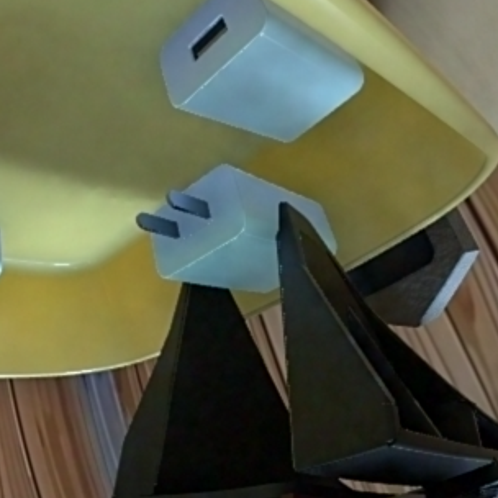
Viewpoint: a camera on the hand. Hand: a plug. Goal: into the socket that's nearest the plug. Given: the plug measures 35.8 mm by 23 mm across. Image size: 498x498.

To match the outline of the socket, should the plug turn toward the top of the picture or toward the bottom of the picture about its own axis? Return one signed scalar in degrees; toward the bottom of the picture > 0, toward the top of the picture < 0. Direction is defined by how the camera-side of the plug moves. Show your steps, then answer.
Across its leading end, its midline runs from (279,221) to (298,276)
Matched to the socket, that would run from (280,220) to (298,277)
So it's rolled about 2° toward the top of the picture
So: 2
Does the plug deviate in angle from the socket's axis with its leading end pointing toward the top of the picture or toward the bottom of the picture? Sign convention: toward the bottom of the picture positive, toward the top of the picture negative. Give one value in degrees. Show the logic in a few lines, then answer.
Leading end at (289,248)
50 mm back along its center line: (186,220)
If it were straight, that would be at (181,245)
The difference has a component of 25.0 px toward the top of the picture
At about 3.56 px/mm, that's 25.0 / 3.56 = 7.0 mm
Its back end leans asin(7.0 / 50) = 8° that way, so its leading end points toward the bottom of the picture
So: 8
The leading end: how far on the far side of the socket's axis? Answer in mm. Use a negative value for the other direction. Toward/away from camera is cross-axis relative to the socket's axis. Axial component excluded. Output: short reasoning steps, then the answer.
Leading end at (289,248), socket at (382,251)
Gap along the axis ≈ 44.9 mm
Pushed straight in, it lands at (349,247)
Its miss has a component of 32.6 px further from the camera
Scale that way ≈ 2.09 px/mm
Offset = 32.6 / 2.09 = 15.6 mm
So: 15.6
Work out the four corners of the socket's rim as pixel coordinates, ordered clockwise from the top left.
(330,244), (408,197), (439,258), (355,302)
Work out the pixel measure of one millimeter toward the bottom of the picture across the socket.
2.3
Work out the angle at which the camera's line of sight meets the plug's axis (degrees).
36 degrees
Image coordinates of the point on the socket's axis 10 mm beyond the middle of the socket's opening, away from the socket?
(371,252)
